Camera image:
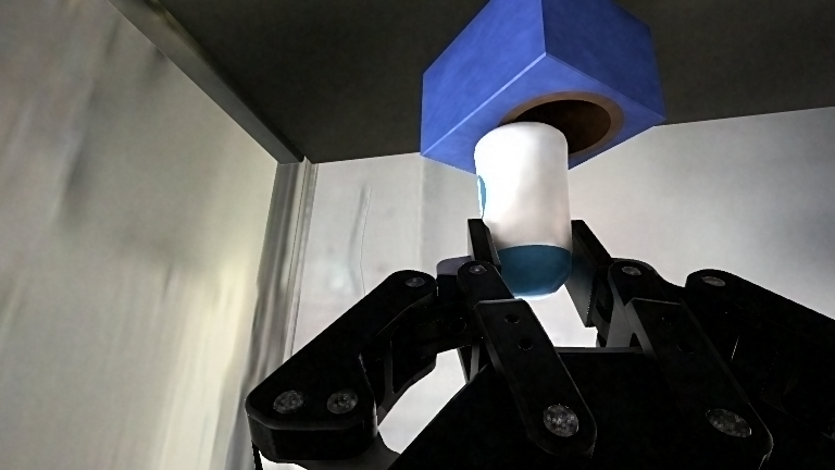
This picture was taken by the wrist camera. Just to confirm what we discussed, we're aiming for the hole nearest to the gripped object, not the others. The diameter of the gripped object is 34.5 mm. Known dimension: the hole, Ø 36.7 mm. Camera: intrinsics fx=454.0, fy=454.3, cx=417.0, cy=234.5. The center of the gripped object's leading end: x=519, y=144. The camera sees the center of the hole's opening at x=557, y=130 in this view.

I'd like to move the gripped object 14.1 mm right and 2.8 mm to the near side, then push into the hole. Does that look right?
Yes. It's already straight, so go ahead.

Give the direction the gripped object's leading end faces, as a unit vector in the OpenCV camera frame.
[0.01, -0.94, 0.35]

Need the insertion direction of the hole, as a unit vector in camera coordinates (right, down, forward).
[0.04, -0.93, 0.35]

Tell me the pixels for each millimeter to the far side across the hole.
1.5

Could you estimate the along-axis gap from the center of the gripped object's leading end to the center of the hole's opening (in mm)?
2.0 mm

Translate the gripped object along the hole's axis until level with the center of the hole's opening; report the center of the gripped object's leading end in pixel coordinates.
x=519, y=139

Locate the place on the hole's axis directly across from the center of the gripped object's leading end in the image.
x=557, y=135
